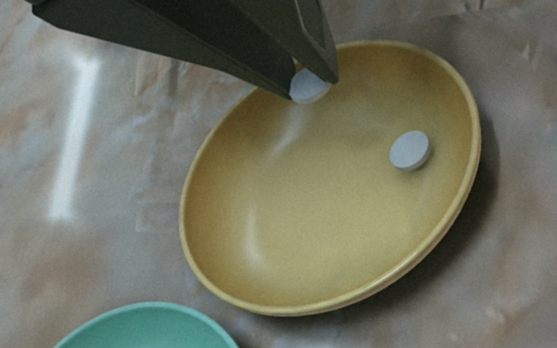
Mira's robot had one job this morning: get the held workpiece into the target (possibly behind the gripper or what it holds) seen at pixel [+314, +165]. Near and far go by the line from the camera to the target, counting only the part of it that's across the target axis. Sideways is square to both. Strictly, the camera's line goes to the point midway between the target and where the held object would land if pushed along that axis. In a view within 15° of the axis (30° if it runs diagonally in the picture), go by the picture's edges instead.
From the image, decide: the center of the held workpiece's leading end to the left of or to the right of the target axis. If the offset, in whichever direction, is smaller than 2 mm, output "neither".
Right

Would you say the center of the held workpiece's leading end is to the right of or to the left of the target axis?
Right

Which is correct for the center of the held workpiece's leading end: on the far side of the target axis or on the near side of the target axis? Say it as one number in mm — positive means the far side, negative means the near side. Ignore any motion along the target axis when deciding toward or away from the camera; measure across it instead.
3

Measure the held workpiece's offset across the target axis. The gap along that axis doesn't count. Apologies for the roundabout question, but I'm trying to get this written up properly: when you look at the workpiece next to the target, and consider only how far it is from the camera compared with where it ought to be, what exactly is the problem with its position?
It's too far from the camera

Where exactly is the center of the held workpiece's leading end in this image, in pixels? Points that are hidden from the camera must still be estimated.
(313, 89)

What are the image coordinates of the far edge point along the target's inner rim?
(259, 85)

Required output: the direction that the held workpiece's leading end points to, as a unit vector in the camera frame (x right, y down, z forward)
[0.50, 0.55, 0.67]

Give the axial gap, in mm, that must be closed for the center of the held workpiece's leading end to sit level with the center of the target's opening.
22 mm

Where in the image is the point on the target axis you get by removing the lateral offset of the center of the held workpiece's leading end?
(281, 122)

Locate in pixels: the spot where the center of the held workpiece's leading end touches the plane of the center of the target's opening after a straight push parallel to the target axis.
(344, 134)
